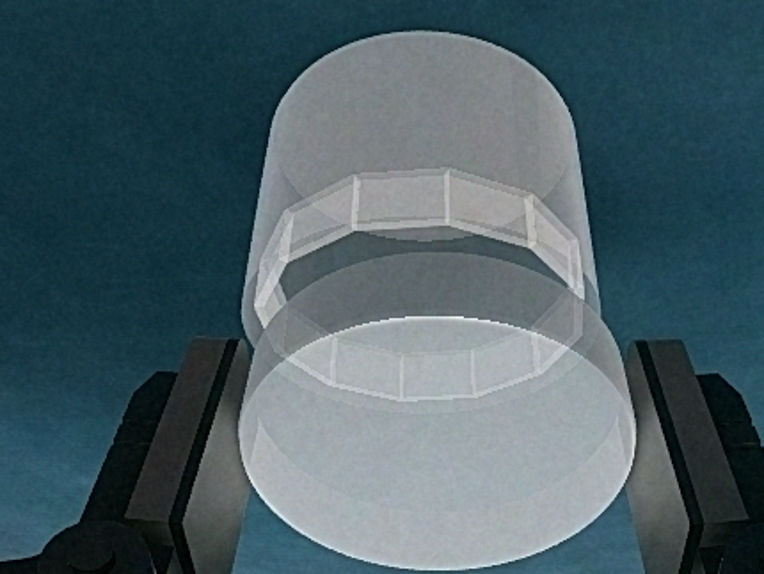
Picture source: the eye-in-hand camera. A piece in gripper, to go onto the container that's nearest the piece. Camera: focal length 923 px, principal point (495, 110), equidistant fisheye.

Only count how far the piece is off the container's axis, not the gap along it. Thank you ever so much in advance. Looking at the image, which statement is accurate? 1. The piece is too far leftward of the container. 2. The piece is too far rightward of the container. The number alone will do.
2

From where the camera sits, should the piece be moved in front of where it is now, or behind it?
in front

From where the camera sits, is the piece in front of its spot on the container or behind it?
behind

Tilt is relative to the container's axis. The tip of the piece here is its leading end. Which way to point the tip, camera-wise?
Toward the camera.

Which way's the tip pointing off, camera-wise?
Away from the camera.
